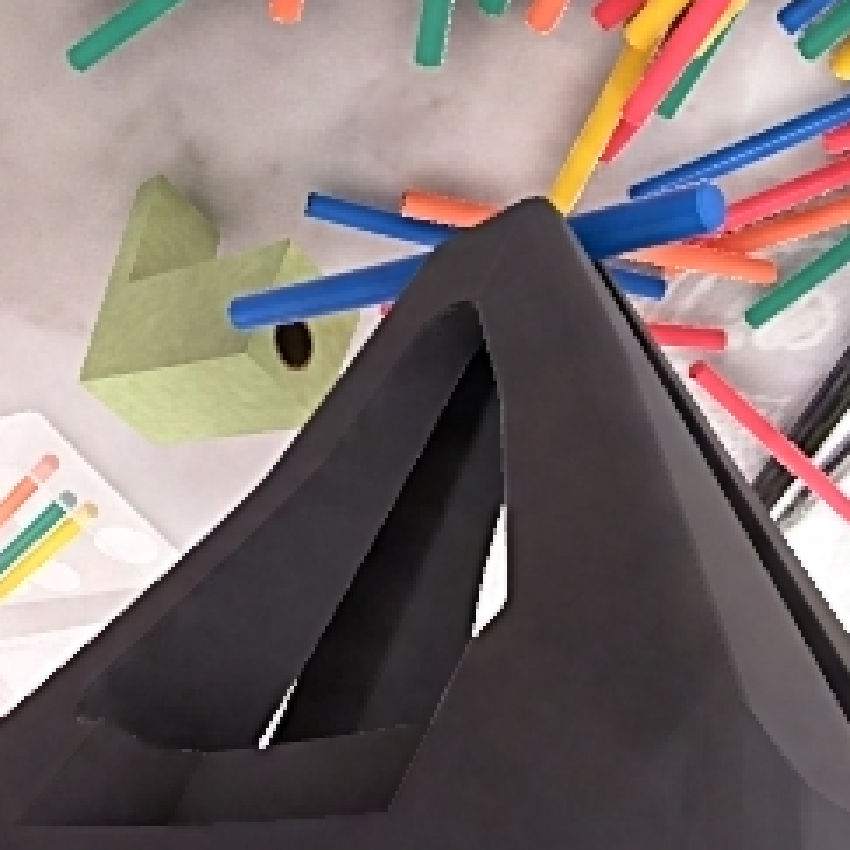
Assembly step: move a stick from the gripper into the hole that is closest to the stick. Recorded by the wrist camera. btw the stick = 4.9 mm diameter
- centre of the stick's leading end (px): [241, 313]
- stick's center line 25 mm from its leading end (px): [357, 289]
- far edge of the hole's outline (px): [310, 337]
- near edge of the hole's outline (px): [276, 345]

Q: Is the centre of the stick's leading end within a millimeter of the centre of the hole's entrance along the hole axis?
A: yes
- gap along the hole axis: 0.5 mm
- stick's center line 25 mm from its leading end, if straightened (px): [384, 281]
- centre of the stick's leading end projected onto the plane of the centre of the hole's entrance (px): [239, 314]

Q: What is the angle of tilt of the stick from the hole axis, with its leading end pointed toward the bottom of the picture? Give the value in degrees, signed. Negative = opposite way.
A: -1

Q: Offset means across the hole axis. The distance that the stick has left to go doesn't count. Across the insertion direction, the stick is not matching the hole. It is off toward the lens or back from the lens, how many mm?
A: Toward the lens, 10.0 mm.

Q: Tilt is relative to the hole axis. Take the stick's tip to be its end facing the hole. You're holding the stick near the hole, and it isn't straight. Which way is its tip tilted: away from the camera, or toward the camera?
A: away

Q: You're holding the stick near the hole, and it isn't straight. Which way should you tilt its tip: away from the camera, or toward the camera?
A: toward
